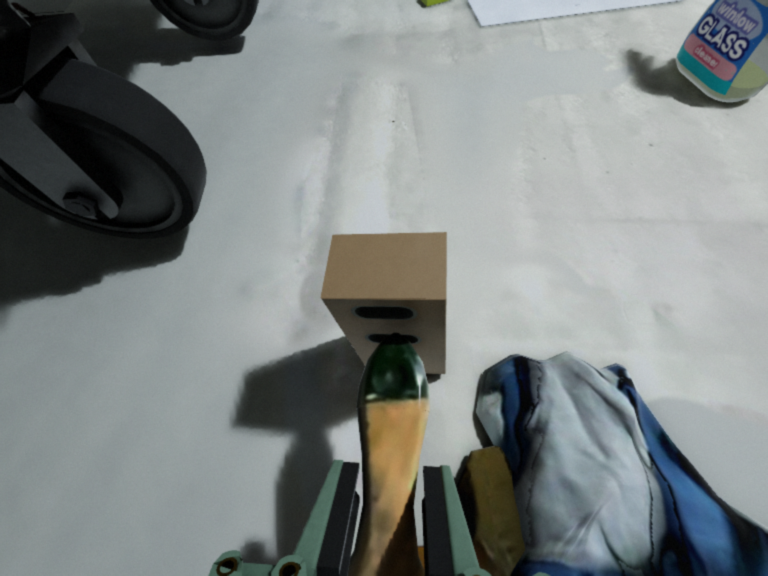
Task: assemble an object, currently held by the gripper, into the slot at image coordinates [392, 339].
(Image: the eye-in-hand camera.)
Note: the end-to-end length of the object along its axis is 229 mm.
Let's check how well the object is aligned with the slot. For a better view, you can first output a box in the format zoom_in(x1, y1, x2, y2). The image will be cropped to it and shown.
zoom_in(200, 206, 570, 576)
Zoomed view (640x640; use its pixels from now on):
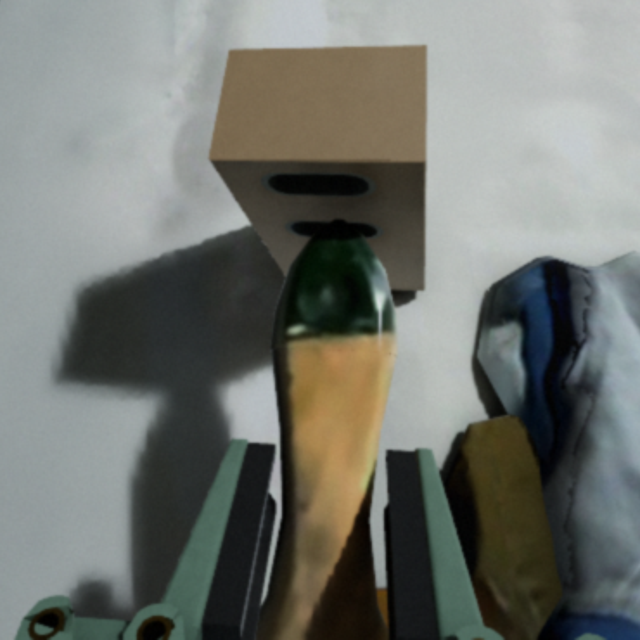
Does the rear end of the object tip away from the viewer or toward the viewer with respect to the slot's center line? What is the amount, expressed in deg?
Away, 1°
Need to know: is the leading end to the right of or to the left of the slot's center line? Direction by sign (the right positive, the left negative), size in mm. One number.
1.6
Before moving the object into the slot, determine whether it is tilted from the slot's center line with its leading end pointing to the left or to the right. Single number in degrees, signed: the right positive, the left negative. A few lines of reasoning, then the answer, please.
Leading end at (339, 221)
50 mm back along its center line: (331, 386)
If it were straight, that would be at (326, 385)
The difference has a component of 4.6 px to the right
At about 3.51 px/mm, that's 4.6 / 3.51 = 1.3 mm
Its rear end leans asin(1.3 / 50) = 1° that way, so its leading end points to the left
Final answer: -1
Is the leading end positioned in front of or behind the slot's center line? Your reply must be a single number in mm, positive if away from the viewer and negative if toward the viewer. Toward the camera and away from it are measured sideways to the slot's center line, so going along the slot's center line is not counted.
-19.9
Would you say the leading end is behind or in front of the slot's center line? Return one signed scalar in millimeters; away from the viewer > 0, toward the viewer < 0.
-19.9
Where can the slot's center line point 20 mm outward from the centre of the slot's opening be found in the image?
(329, 285)
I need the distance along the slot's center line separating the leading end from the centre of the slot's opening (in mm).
4.2 mm
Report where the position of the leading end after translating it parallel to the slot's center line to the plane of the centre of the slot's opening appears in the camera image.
(340, 209)
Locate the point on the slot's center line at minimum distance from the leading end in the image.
(332, 241)
